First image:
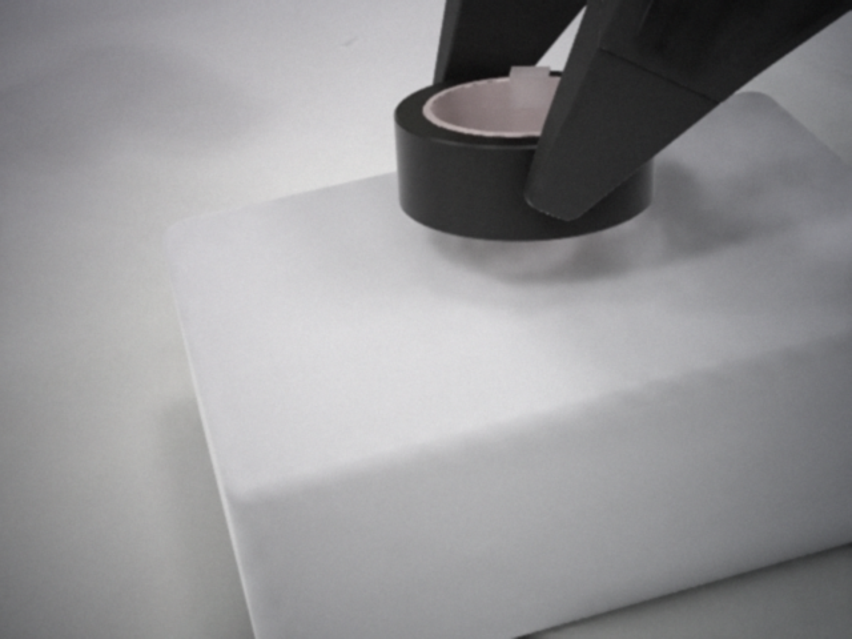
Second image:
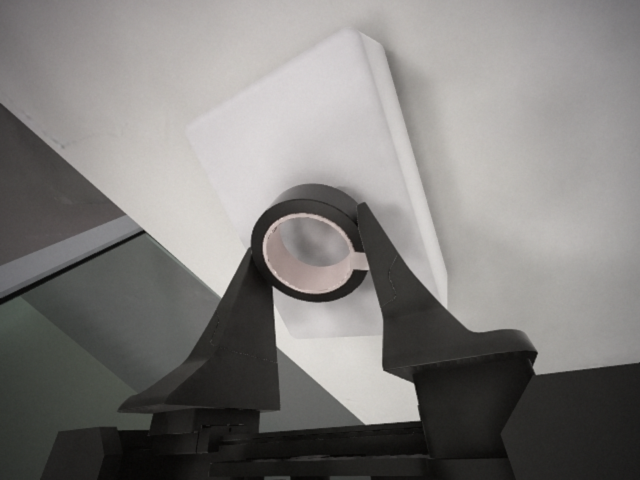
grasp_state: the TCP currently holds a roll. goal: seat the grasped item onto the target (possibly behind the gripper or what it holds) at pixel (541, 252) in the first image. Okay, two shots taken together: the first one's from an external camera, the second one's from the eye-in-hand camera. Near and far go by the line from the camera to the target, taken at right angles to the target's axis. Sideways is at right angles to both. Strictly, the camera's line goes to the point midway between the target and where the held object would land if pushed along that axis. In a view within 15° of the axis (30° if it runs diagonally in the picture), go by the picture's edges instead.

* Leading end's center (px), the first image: (525, 195)
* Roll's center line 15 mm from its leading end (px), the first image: (524, 128)
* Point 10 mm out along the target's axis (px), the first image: (538, 211)
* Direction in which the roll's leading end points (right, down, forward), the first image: [0.05, 0.91, 0.42]
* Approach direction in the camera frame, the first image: [0.11, 0.82, 0.56]
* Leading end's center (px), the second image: (316, 235)
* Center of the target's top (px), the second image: (312, 230)
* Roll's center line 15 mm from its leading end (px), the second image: (310, 250)
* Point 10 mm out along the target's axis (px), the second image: (305, 238)
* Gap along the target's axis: 0.0102 m
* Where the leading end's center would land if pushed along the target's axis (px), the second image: (323, 226)
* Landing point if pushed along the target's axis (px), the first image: (529, 237)
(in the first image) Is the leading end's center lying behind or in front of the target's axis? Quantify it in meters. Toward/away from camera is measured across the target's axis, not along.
Behind, 0.0066 m
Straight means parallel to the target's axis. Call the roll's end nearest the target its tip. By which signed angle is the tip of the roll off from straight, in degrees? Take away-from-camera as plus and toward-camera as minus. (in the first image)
-9.2°
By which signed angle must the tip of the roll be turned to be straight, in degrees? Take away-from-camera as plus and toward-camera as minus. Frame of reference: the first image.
+9.2°
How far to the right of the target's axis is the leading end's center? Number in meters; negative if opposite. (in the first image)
-0.0024
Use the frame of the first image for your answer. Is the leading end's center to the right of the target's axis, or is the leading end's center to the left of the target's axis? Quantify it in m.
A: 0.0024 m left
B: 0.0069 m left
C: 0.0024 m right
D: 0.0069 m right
A
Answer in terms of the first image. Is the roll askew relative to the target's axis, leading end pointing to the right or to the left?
Left
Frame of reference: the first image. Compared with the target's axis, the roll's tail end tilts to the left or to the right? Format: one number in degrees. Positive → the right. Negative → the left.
3.0
